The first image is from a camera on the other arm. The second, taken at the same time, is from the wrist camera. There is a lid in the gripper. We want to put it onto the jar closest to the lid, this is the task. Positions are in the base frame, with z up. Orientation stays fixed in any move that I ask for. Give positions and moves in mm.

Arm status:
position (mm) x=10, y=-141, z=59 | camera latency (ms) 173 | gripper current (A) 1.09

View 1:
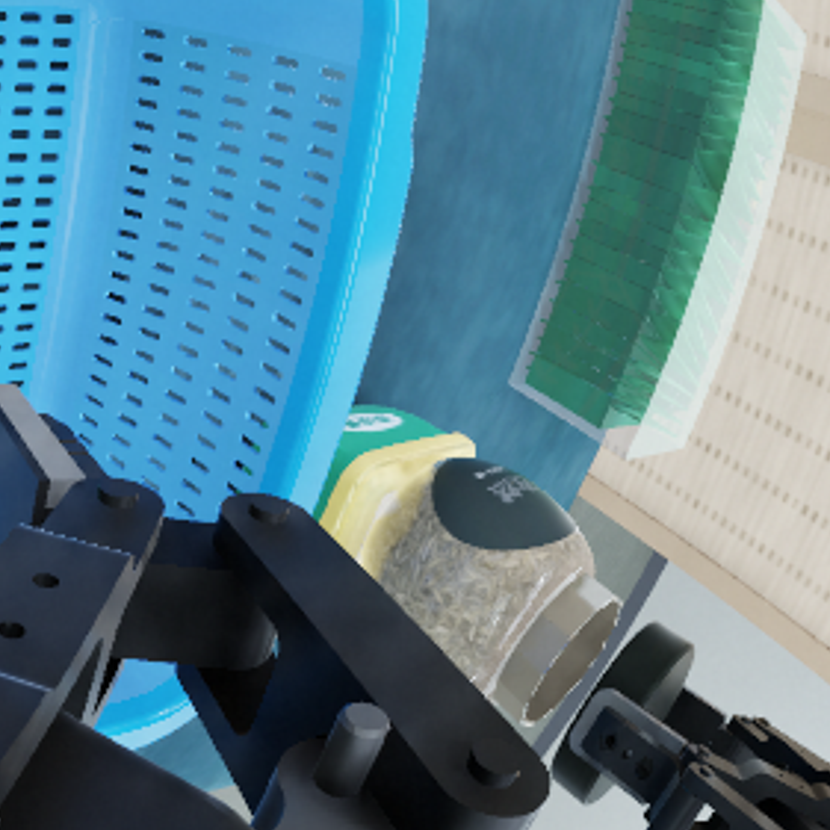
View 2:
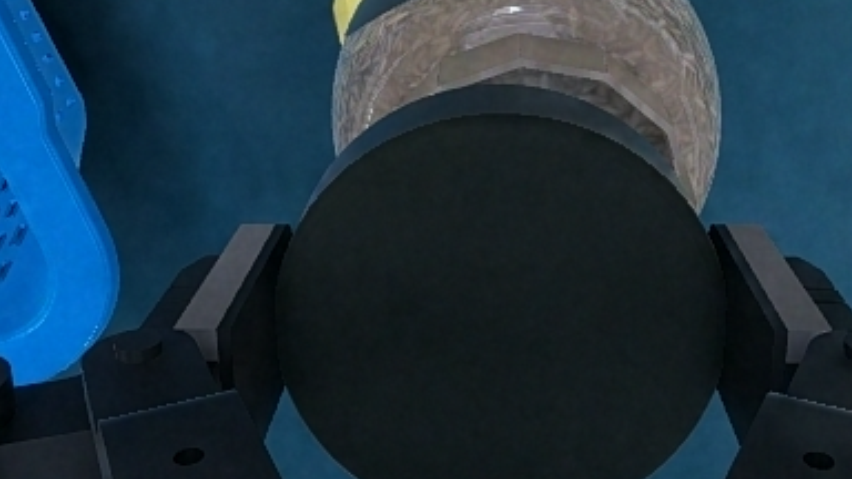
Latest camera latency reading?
173 ms

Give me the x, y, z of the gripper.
x=10, y=-141, z=59

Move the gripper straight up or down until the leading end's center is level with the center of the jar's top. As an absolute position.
x=10, y=-141, z=38

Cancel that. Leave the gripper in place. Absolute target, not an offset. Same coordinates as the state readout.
x=10, y=-141, z=59
